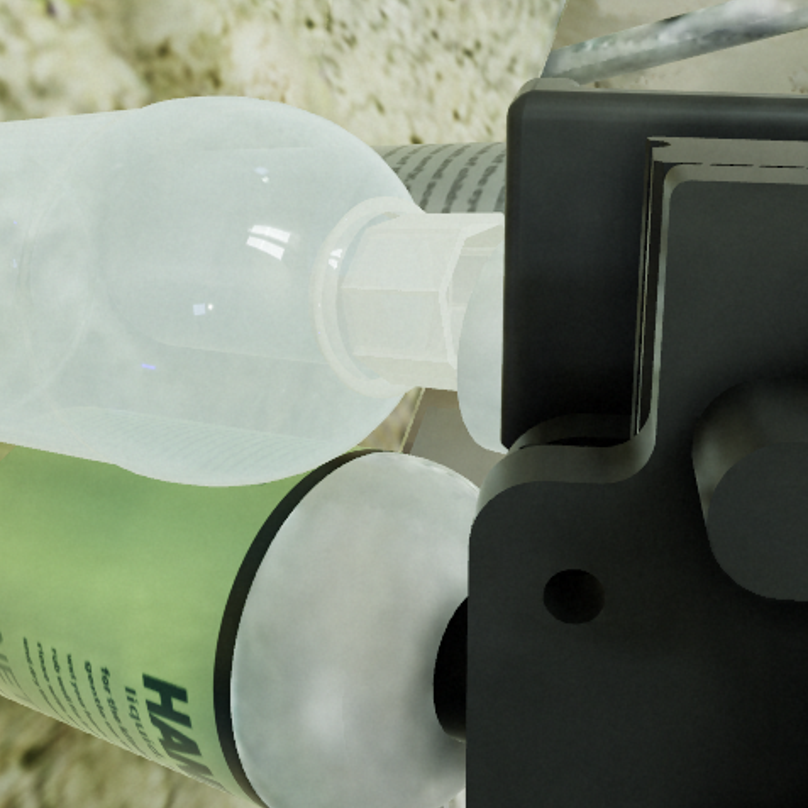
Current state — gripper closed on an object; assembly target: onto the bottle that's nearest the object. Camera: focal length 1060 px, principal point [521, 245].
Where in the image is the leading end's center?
[516, 337]
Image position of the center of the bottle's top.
[493, 301]
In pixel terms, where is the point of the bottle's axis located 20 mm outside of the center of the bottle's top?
[630, 308]
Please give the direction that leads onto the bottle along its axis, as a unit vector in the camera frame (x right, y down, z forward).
[-0.83, -0.01, 0.55]
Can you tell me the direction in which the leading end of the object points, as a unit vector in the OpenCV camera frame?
[-0.87, -0.14, 0.47]
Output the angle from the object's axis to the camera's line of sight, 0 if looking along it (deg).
63°
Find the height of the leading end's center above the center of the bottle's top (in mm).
4.4 mm
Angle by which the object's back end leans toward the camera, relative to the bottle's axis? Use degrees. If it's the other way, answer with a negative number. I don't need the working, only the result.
-6
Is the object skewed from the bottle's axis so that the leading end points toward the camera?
Yes
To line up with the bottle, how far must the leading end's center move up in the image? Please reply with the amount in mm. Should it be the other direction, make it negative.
4.3
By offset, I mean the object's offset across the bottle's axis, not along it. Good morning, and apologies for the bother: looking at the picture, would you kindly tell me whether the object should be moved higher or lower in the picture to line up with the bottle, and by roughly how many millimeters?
Higher, by 4.3 mm
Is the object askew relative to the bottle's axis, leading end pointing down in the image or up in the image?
Up
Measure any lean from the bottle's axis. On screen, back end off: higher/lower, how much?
Lower, 7°
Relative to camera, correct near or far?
Far
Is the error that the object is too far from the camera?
No
